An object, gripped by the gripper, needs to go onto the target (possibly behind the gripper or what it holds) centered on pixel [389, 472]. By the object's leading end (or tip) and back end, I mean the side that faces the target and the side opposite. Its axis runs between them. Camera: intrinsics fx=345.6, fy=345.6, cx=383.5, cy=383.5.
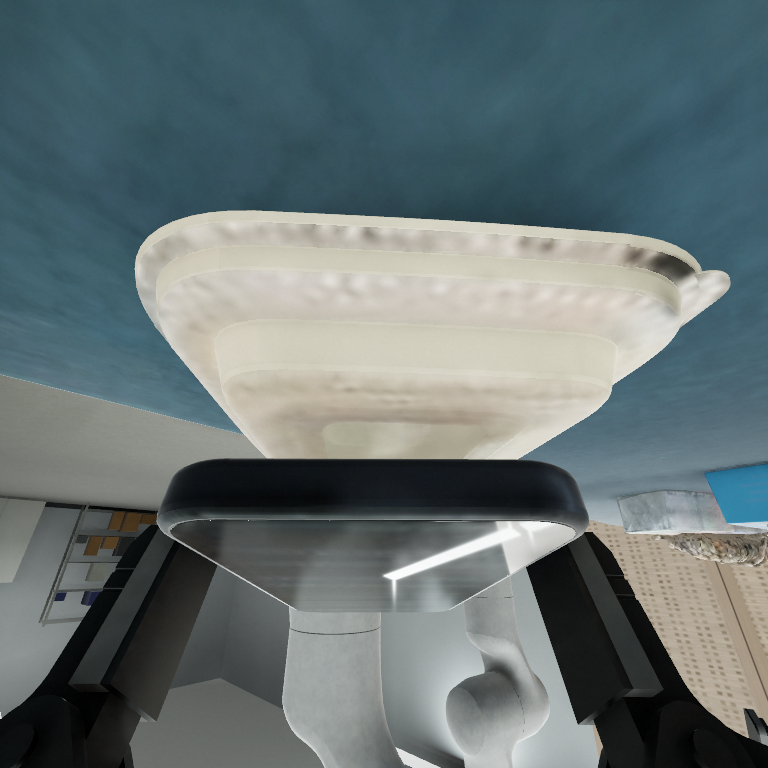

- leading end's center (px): [373, 557]
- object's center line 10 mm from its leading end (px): [372, 587]
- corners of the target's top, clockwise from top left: [208, 384], [620, 400], [449, 501], [304, 498]
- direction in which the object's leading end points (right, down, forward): [0.00, -0.79, 0.62]
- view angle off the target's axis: 78°
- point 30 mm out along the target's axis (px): [389, 553]
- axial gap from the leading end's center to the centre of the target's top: 31 mm
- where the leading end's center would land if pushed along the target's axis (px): [374, 474]
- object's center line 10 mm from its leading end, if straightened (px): [372, 588]

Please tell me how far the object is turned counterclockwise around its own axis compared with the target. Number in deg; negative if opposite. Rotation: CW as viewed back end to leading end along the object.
3

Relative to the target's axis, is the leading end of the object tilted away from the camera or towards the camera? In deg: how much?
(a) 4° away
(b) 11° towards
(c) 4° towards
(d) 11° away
d

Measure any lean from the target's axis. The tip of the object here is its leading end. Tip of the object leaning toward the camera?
No
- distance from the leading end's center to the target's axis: 8 mm
